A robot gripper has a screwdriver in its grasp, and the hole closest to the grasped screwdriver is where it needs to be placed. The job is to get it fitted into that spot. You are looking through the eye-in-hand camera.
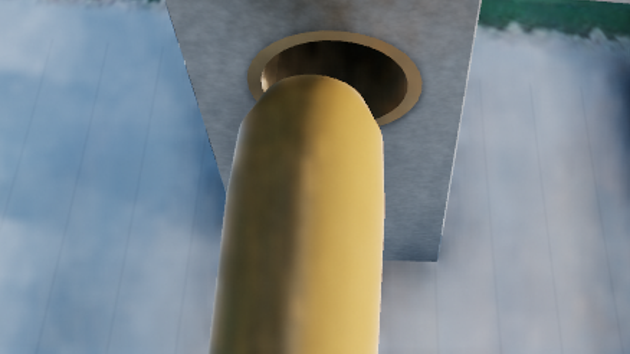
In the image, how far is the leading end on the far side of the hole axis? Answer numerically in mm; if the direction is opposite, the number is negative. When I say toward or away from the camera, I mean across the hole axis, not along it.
-0.7
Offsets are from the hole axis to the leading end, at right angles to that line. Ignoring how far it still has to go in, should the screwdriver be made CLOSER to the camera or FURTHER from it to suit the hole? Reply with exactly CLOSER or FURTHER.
FURTHER
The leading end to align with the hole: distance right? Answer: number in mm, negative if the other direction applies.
2.1
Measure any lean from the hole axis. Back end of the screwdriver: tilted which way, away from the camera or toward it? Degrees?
Toward the camera, 8°
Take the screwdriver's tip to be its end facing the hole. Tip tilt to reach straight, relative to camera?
8° toward the camera.
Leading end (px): (313,104)
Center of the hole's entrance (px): (334,85)
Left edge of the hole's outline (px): (261,80)
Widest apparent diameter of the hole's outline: 147 px
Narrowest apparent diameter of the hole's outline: 84 px
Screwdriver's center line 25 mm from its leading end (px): (295,329)
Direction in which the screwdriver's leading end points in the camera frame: [0.03, -0.74, 0.68]
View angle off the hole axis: 55 deg
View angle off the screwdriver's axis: 48 deg
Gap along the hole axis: 3.1 mm
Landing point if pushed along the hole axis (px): (315,80)
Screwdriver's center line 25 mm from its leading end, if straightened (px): (295,345)
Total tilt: 8 deg
